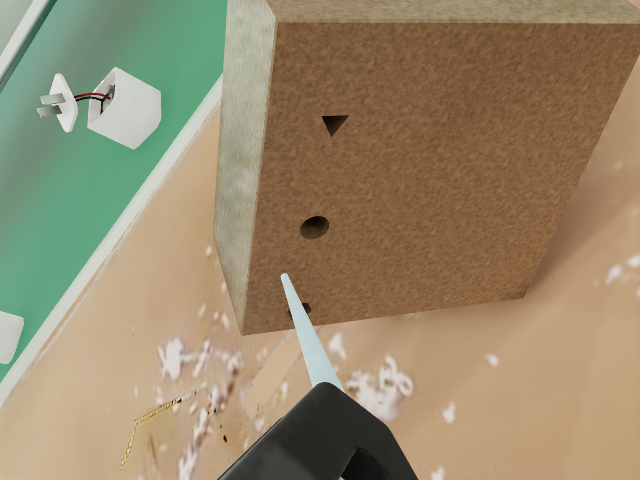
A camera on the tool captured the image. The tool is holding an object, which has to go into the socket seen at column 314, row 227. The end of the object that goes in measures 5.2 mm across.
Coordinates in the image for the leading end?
[284, 275]

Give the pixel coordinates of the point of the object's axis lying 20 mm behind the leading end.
[313, 352]

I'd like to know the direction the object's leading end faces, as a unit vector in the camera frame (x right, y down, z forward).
[-0.30, -0.65, 0.70]

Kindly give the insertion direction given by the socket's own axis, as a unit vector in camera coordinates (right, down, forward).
[-0.29, -0.67, 0.69]

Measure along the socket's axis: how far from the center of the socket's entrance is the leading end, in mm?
14 mm

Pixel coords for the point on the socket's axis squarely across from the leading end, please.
[334, 273]

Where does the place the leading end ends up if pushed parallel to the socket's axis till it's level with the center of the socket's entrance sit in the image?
[266, 228]

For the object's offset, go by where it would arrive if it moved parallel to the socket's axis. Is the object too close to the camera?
Yes.

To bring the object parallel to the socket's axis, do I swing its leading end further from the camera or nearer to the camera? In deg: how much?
Nearer, 0.9 deg

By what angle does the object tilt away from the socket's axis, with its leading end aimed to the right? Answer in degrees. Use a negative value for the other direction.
-0.7
